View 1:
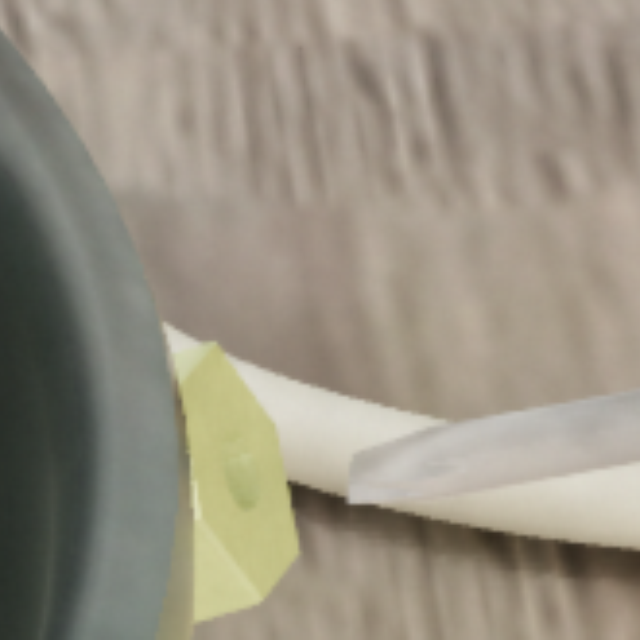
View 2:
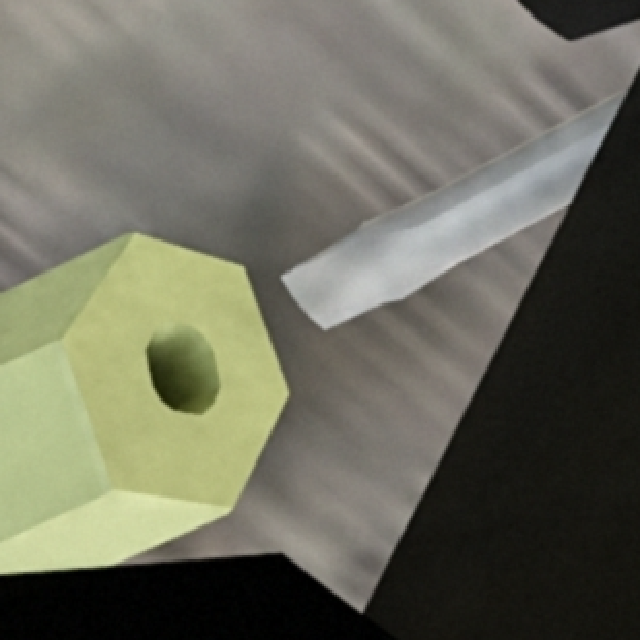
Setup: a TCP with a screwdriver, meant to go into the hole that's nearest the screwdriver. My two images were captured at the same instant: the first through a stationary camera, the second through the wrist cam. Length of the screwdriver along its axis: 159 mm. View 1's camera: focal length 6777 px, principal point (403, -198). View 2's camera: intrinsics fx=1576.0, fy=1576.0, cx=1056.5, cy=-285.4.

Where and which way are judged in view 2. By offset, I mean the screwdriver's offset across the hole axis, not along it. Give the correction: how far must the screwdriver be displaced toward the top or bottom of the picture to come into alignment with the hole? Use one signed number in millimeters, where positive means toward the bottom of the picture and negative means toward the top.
+0.7 mm

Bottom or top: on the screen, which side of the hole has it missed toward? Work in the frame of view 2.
top

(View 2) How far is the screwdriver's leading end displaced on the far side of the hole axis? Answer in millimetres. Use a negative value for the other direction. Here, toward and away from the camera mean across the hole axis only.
3.4

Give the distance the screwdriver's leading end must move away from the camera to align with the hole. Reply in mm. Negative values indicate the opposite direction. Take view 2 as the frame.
-3.4

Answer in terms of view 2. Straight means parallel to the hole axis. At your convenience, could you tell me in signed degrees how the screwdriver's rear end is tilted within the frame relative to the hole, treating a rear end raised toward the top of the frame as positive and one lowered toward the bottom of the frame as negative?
+3°

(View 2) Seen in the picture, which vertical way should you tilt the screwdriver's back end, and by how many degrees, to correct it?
Down, 3°

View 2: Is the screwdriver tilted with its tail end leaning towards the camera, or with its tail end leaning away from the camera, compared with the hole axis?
away

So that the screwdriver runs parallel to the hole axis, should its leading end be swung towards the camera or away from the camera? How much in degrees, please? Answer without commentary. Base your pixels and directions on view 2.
away, 7°

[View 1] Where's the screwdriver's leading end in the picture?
(350, 478)

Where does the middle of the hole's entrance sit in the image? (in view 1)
(239, 470)

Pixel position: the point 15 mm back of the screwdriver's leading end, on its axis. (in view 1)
(528, 446)

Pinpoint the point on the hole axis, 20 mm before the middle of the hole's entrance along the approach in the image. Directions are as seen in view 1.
(464, 403)

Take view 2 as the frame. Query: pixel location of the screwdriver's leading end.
(302, 303)

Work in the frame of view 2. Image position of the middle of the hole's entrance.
(183, 368)

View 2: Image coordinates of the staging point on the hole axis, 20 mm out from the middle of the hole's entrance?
(408, 265)

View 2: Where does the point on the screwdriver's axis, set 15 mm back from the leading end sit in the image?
(476, 211)

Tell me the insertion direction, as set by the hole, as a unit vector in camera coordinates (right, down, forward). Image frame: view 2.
[-0.89, 0.43, 0.12]

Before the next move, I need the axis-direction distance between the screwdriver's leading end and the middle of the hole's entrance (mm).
8.3 mm

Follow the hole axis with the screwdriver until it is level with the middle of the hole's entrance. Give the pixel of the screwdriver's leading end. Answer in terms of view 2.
(212, 345)

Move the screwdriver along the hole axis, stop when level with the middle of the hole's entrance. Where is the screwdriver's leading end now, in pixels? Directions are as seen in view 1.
(257, 506)

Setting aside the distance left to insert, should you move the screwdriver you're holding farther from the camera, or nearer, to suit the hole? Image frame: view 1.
Nearer
